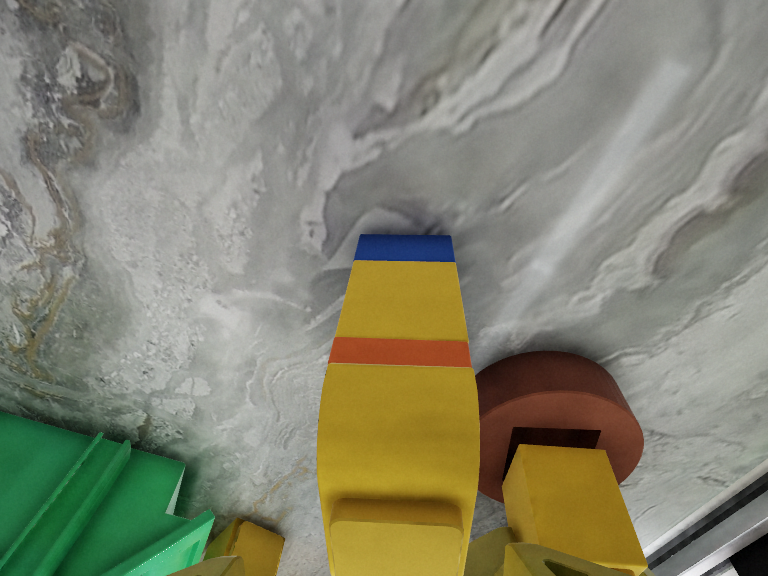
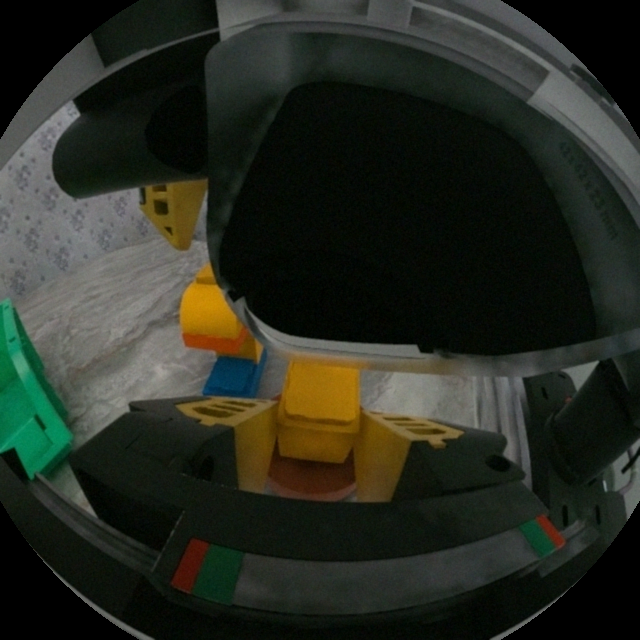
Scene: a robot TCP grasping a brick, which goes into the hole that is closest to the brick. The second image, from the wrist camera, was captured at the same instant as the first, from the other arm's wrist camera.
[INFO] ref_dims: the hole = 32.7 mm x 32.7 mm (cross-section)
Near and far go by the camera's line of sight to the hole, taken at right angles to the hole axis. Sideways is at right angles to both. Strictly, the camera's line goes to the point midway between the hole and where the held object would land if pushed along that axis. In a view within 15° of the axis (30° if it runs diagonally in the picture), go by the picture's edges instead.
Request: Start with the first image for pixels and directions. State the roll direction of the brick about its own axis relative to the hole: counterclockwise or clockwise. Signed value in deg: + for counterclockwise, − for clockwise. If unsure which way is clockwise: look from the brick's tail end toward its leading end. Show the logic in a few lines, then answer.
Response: Across its leading end, its midline runs from (509, 466) to (591, 472)
Matched to the hole, that would run from (509, 467) to (592, 470)
So it's rolled about 3° clockwise
Answer: -3

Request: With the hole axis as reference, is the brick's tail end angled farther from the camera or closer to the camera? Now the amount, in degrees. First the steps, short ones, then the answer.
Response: Leading end at (550, 469)
30 mm back along its center line: (572, 553)
If it were straight, that would be at (574, 548)
The difference has a component of 5.7 px farther from the camera
At about 1.65 px/mm, that's 5.7 / 1.65 = 3.5 mm
Its tail end leans asin(3.5 / 30) = 7° that way, so its leading end points closer to the camera
Answer: 7° farther

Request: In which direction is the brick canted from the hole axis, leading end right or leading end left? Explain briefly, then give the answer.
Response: Leading end at (550, 469)
30 mm back along its center line: (572, 553)
If it were straight, that would be at (574, 548)
The difference has a component of 3.5 px left
At about 3.12 px/mm, that's 3.5 / 3.12 = 1.1 mm
Its tail end leans asin(1.1 / 30) = 2° that way, so its leading end points right
Answer: right

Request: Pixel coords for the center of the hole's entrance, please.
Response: (549, 456)

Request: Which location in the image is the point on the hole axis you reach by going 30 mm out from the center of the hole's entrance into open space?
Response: (571, 532)

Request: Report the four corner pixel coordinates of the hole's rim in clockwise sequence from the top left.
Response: (512, 426), (601, 430), (582, 484), (501, 480)

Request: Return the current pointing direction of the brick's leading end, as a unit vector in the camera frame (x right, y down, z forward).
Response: [0.05, -0.62, 0.78]

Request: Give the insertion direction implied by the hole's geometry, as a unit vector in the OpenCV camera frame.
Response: [0.06, -0.52, 0.85]

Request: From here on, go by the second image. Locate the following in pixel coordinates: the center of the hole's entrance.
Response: (314, 433)

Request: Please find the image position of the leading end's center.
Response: (314, 432)

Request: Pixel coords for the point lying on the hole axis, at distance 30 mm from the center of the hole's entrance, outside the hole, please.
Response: (319, 400)

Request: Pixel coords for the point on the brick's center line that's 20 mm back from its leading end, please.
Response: (317, 415)

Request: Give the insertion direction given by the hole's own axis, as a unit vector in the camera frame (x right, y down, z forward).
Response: [-0.08, 0.83, 0.55]

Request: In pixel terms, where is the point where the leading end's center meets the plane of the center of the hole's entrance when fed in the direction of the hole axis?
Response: (314, 436)

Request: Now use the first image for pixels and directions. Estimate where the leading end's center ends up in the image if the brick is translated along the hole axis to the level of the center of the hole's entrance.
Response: (547, 460)

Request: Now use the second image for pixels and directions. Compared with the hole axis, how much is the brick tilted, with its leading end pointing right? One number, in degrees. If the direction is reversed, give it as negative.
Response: -1
